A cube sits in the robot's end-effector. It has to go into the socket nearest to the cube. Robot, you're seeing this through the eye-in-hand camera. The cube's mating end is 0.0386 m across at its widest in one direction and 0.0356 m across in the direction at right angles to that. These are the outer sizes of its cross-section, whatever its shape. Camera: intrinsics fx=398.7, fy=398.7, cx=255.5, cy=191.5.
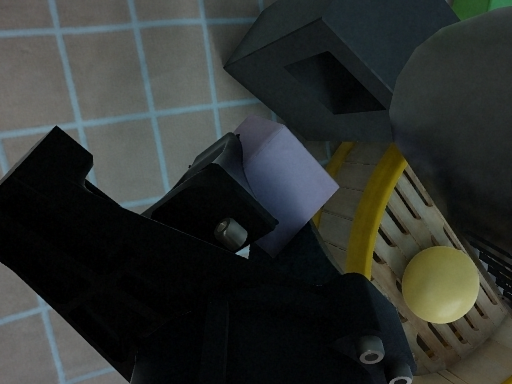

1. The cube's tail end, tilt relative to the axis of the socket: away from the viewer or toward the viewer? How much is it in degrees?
away, 4°
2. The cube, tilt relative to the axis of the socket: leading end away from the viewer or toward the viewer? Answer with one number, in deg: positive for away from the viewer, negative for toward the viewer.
-4
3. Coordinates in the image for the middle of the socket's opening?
(331, 87)
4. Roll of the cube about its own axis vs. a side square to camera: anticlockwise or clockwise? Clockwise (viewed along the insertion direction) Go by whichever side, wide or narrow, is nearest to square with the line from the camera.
clockwise
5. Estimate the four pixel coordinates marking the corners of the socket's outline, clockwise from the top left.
(282, 66), (328, 50), (387, 109), (334, 114)
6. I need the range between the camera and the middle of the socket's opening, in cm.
19.0 cm
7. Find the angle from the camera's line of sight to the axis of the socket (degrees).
65°
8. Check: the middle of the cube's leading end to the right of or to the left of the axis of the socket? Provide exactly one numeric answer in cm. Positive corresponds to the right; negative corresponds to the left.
0.04
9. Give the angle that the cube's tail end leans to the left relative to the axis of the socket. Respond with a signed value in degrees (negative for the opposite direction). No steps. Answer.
9
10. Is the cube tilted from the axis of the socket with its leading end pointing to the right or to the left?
right
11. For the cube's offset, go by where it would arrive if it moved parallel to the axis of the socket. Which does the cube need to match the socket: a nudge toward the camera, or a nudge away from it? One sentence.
It needs a nudge away from the camera.
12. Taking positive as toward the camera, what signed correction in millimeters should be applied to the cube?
-11.2 mm
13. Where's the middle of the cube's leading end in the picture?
(293, 147)
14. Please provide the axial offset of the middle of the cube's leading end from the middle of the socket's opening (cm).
3.60 cm
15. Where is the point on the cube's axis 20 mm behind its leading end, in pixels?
(261, 182)
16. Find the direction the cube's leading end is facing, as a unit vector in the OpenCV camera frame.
[0.68, -0.74, 0.04]
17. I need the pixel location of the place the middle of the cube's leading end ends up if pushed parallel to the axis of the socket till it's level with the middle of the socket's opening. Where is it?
(338, 78)
